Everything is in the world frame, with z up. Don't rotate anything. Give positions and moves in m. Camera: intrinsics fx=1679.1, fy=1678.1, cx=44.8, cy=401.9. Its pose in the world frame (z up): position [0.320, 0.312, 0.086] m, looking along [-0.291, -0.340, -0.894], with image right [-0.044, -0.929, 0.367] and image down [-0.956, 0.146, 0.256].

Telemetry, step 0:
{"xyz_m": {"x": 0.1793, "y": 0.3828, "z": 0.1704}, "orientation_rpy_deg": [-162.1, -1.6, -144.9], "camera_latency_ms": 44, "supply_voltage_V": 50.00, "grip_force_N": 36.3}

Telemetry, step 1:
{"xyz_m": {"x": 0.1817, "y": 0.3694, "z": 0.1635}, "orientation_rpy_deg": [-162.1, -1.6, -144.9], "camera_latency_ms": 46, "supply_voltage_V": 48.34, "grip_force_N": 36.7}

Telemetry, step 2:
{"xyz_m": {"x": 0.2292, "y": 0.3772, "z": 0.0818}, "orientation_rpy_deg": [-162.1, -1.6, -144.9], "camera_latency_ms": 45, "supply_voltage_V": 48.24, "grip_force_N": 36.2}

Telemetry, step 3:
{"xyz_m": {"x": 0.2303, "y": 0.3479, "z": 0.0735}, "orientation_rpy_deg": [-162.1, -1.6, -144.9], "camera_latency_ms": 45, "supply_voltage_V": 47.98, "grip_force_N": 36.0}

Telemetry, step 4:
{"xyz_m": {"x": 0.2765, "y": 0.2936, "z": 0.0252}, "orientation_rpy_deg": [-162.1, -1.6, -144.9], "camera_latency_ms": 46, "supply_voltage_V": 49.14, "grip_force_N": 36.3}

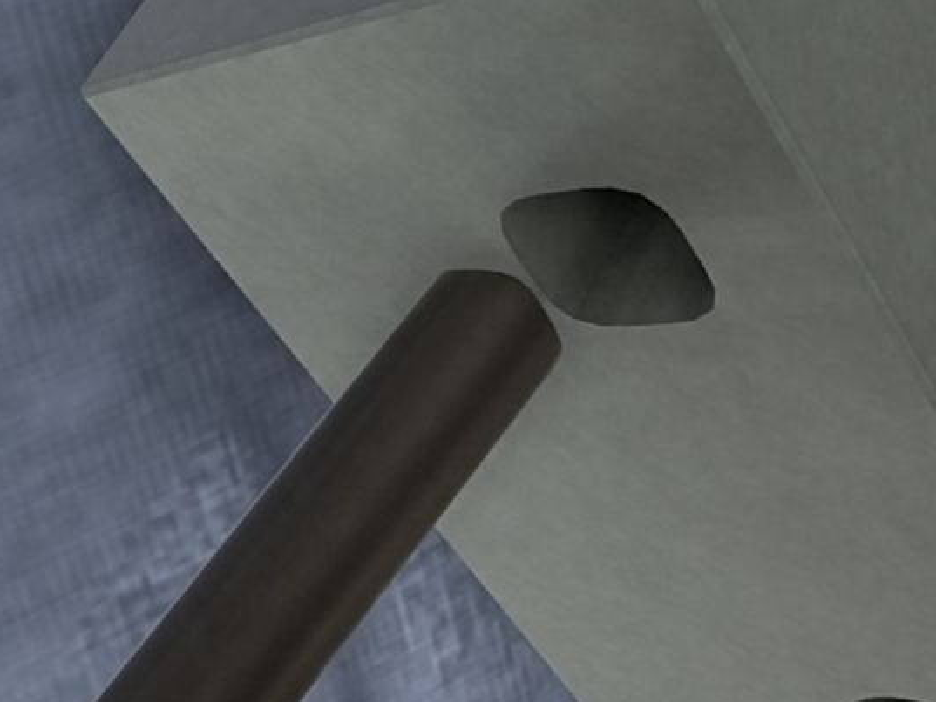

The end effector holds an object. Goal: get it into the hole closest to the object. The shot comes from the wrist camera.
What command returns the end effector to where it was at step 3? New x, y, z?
{"x": 0.2303, "y": 0.3479, "z": 0.0735}
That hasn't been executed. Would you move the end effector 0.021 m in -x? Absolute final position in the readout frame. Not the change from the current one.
{"x": 0.2555, "y": 0.2936, "z": 0.0252}
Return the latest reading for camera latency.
46 ms
